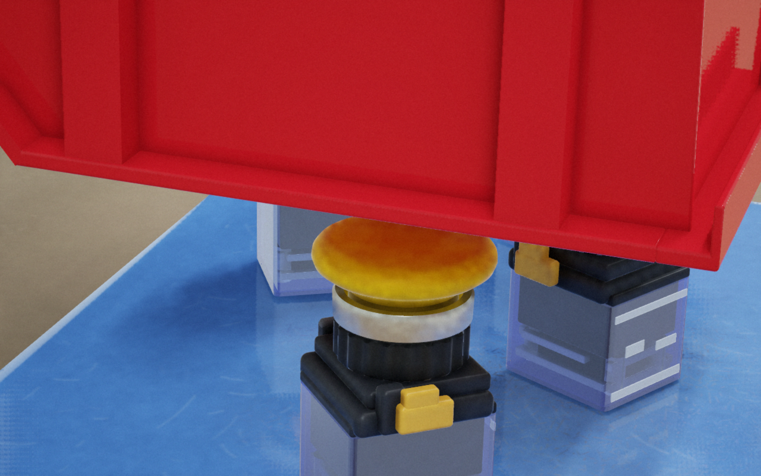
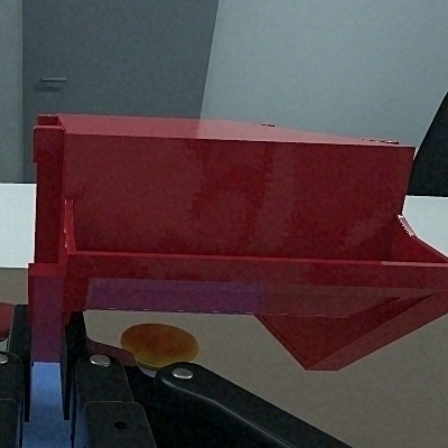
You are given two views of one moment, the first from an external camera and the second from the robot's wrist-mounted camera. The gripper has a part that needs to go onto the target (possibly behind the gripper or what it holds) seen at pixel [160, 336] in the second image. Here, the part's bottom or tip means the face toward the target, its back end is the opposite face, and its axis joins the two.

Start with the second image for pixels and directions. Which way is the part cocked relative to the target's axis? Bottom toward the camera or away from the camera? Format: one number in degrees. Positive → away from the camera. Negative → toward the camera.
-1
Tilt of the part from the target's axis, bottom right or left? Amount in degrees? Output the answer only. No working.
Left, 1 deg
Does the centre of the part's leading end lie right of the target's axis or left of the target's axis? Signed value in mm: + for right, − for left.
-9.8
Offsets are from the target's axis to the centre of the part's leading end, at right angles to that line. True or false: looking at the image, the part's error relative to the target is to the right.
False
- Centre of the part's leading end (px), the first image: (433, 125)
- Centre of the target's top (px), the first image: (404, 236)
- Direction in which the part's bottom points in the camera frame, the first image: [-0.03, 0.92, 0.39]
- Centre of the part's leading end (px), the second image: (146, 293)
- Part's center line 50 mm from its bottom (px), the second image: (162, 187)
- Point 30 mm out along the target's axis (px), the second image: (169, 281)
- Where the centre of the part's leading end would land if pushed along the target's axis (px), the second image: (141, 334)
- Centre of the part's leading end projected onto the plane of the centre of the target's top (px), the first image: (429, 223)
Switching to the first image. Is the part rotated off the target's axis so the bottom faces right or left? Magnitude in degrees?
0 deg
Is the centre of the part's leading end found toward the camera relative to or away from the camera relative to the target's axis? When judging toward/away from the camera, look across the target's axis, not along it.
Away
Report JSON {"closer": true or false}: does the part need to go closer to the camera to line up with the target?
{"closer": true}
